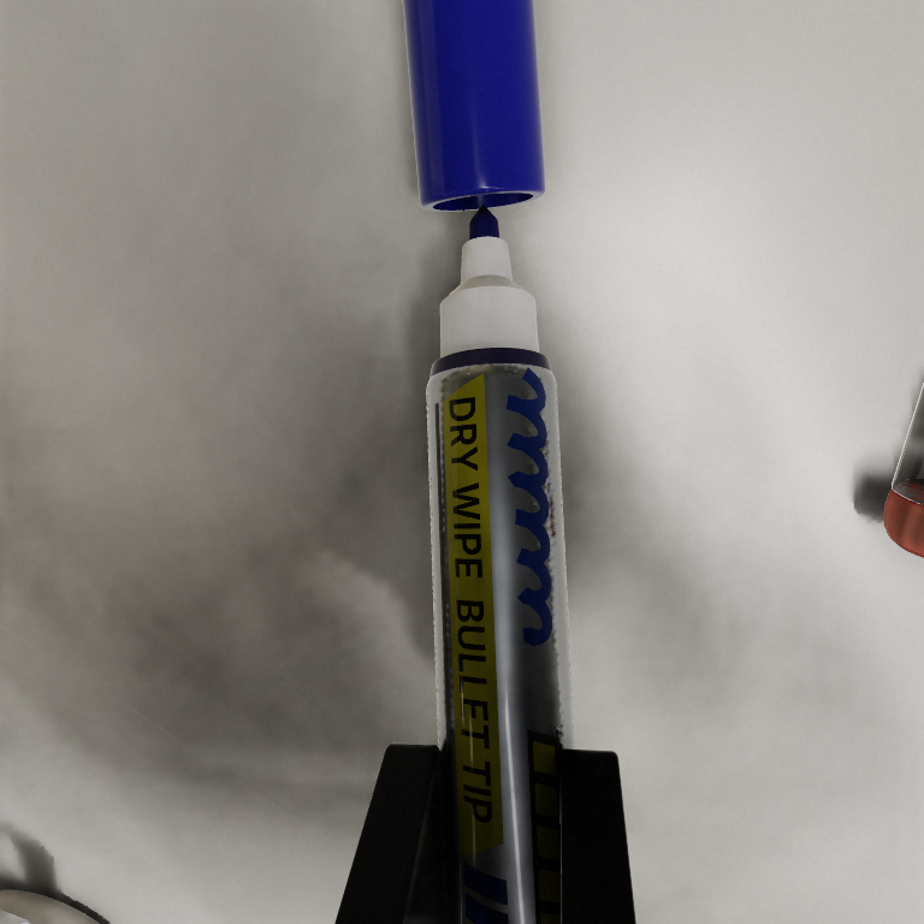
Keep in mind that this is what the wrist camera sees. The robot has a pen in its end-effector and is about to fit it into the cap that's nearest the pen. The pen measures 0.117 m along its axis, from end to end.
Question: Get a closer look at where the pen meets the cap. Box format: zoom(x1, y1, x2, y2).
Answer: zoom(340, 170, 590, 420)
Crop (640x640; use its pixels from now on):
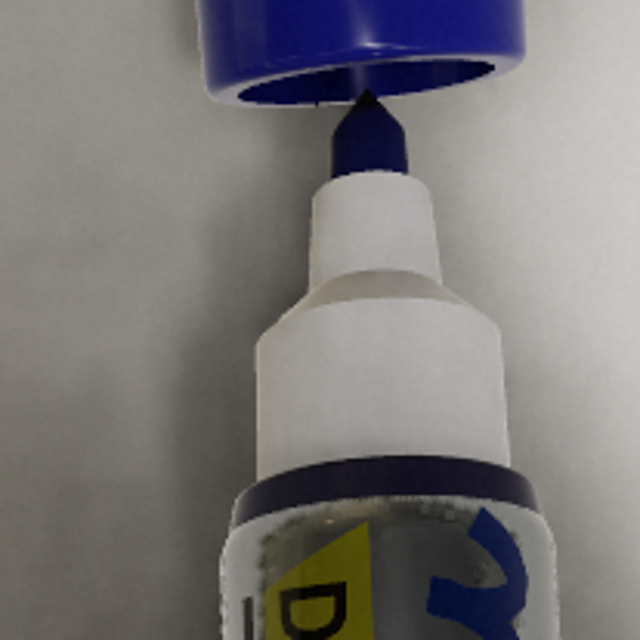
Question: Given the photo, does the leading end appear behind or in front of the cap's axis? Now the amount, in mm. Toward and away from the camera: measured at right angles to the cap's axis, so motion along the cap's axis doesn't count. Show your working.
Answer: Leading end at (366, 87), cap at (365, 83)
Gap along the axis ≈ 0.2 mm
Pushed straight in, it lands at (366, 83)
Its miss has a component of 0.5 px away from the viewer
Scale that way ≈ 2.23 px/mm
Offset = 0.5 / 2.23 = 0.2 mm
Final answer: 0.2 mm behind
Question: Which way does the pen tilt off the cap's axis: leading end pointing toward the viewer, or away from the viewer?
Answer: Away
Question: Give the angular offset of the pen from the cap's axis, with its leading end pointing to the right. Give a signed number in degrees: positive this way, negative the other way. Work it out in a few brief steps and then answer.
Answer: Leading end at (366, 87)
20 mm back along its center line: (380, 412)
If it were straight, that would be at (391, 426)
The difference has a component of 10.1 px to the left
At about 16.24 px/mm, that's 10.1 / 16.24 = 0.6 mm
Its back end leans asin(0.6 / 20) = 2° that way, so its leading end points to the right
Final answer: 2
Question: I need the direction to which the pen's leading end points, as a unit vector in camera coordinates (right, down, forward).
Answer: [-0.04, -1.00, 0.07]
